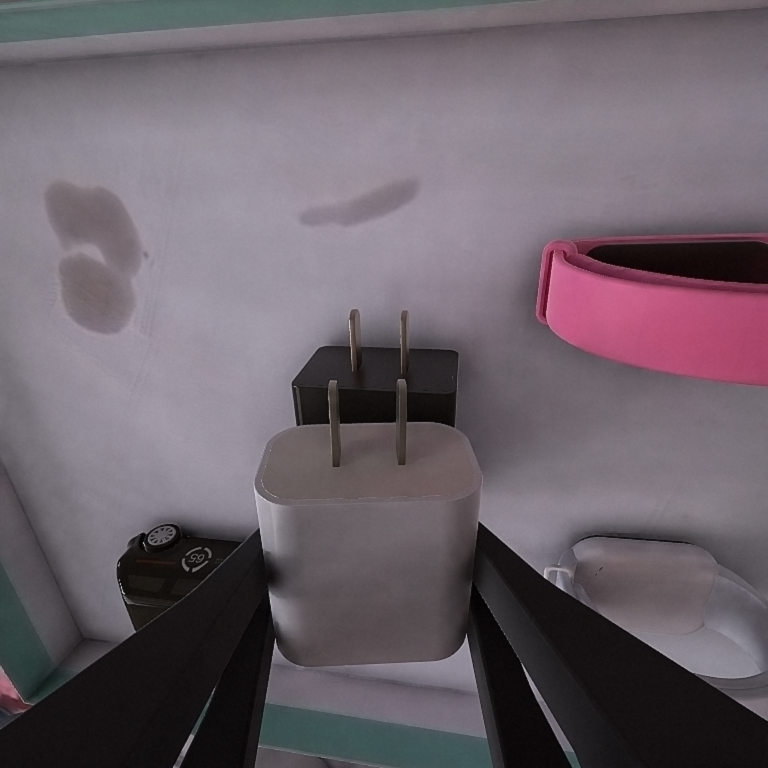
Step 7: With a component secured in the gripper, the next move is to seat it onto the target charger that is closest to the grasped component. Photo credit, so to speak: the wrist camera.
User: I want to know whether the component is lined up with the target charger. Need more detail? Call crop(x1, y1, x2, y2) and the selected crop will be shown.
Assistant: crop(210, 330, 540, 660)
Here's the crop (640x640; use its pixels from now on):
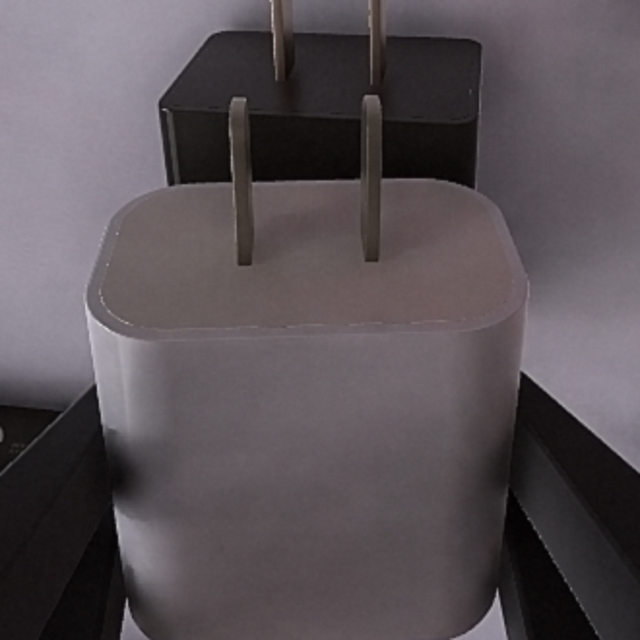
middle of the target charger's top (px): (316, 289)
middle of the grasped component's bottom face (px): (307, 325)
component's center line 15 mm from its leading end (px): (310, 410)
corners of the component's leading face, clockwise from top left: (154, 183), (454, 175), (438, 445), (180, 454)
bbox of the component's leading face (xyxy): [154, 175, 454, 454]
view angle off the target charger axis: 38.8 degrees
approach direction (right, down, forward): [0.17, -0.43, 0.89]
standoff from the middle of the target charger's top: 7.6 mm
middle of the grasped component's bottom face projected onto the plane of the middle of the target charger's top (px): (318, 288)
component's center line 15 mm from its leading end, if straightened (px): (281, 411)
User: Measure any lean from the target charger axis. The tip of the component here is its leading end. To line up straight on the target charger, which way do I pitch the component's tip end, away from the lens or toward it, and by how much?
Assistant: Toward the lens, 4.2°
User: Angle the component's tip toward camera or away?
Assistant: toward
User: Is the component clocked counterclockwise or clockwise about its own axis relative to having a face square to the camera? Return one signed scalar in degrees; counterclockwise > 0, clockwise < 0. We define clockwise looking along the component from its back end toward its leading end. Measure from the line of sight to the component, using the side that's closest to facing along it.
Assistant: -0.6
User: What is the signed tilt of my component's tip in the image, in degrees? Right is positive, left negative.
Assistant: -11.6°
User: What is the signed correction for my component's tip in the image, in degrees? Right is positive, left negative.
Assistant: 11.6°
